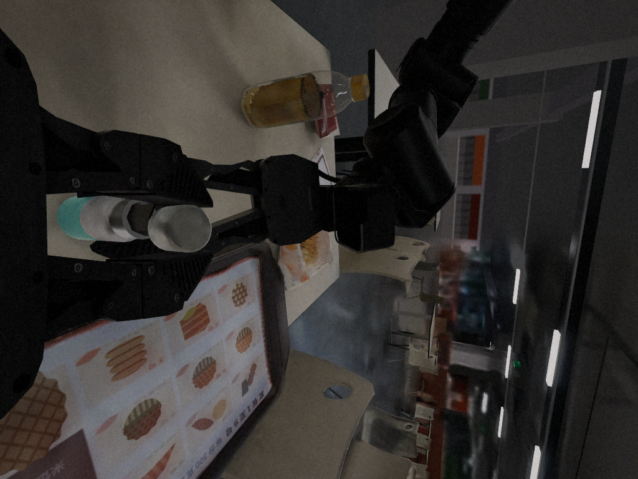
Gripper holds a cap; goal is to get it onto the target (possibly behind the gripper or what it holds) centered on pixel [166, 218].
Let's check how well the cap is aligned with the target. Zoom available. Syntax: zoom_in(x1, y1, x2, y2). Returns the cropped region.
zoom_in(120, 170, 220, 270)
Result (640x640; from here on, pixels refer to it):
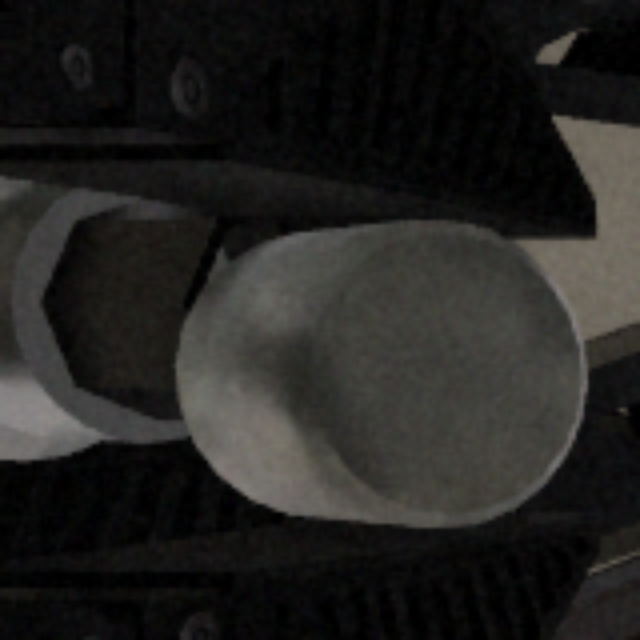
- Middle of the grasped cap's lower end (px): (330, 375)
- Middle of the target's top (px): (295, 308)
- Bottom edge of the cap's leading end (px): (333, 518)
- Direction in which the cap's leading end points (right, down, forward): [-0.78, -0.02, 0.62]
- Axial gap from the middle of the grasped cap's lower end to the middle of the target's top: 5.2 mm
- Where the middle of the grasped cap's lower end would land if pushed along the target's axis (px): (297, 374)
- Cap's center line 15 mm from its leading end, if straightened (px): (431, 378)

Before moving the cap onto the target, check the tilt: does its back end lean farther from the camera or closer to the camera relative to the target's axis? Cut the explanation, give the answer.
Closer

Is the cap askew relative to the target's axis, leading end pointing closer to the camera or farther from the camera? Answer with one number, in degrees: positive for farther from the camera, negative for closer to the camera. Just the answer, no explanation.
13

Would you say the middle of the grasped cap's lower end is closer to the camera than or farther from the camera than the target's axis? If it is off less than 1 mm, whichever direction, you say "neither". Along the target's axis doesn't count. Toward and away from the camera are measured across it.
neither
